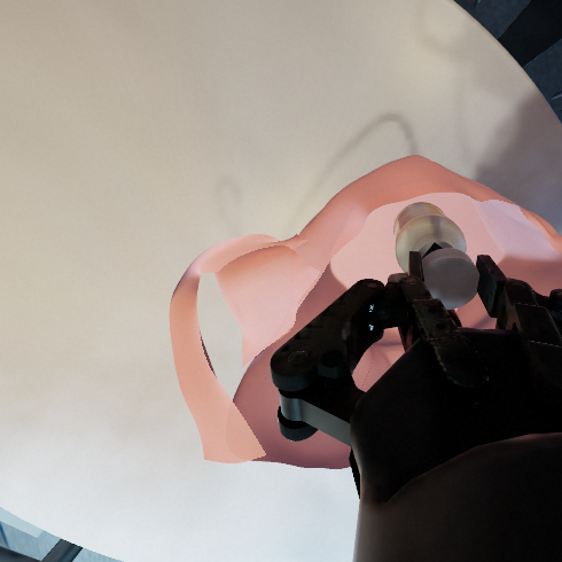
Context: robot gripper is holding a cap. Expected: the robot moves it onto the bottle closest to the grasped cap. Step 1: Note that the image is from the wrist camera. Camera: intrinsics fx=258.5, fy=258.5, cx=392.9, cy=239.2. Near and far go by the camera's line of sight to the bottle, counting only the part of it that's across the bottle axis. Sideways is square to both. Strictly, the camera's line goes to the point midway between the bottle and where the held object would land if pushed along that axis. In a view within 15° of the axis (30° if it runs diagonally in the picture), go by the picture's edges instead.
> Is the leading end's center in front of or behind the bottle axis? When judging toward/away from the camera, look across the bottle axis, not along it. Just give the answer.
behind
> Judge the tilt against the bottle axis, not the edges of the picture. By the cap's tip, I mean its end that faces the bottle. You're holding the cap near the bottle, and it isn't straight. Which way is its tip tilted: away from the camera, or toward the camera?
toward
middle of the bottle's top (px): x=436, y=262
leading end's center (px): x=445, y=274
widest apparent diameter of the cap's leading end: 60 px
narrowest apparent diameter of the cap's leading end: 49 px
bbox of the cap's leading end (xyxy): [415, 248, 474, 298]
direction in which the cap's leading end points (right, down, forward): [-0.03, -0.42, 0.91]
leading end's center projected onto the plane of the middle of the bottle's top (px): x=442, y=269
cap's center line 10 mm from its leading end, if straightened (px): x=448, y=281
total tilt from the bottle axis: 8°
